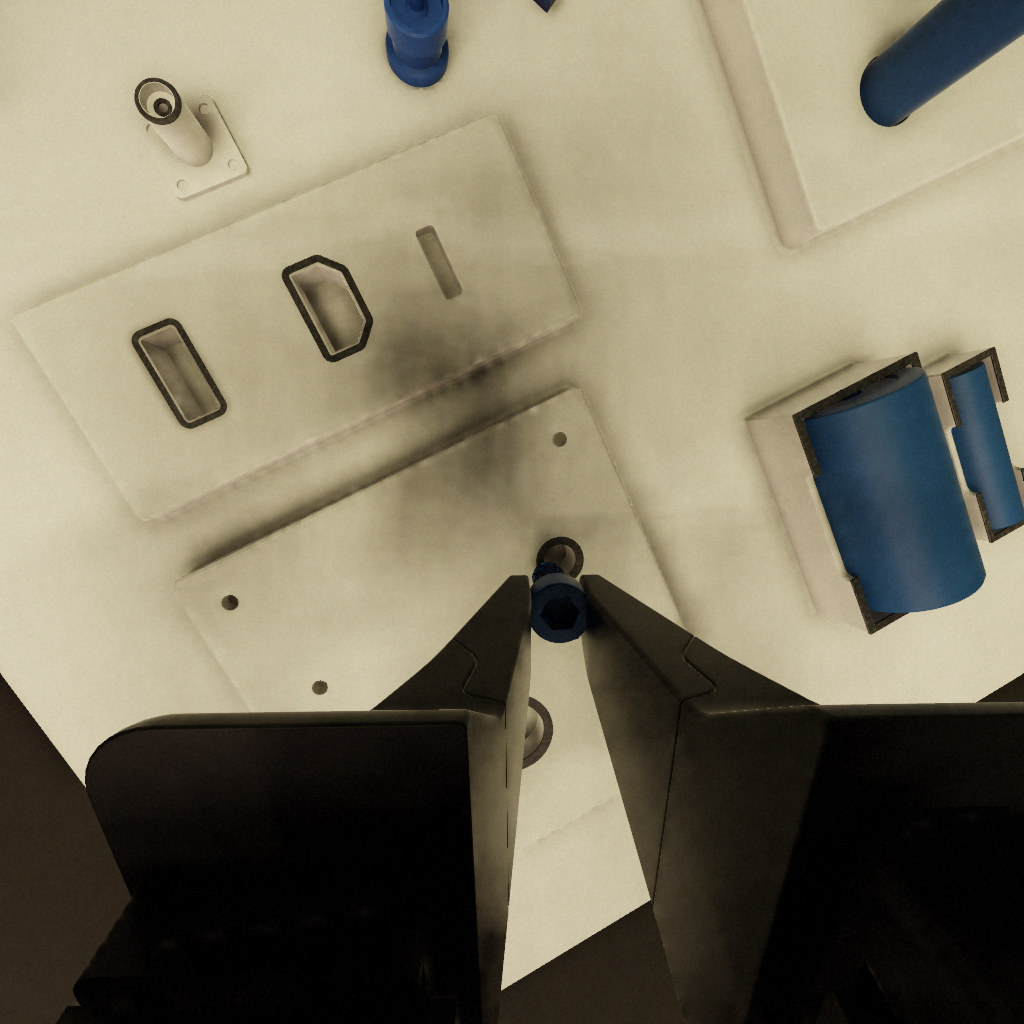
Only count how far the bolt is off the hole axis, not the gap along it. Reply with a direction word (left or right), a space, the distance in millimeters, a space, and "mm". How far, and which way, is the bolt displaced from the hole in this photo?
left 4.2 mm
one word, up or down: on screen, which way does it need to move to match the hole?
up
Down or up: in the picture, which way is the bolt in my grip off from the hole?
down
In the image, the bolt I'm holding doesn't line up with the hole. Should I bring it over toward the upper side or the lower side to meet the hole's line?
upper
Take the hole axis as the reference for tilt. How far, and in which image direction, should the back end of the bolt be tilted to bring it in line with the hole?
9° to the right
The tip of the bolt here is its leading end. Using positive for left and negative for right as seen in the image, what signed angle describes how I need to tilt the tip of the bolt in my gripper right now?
9°
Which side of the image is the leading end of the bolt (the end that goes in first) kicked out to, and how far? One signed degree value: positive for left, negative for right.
-9°
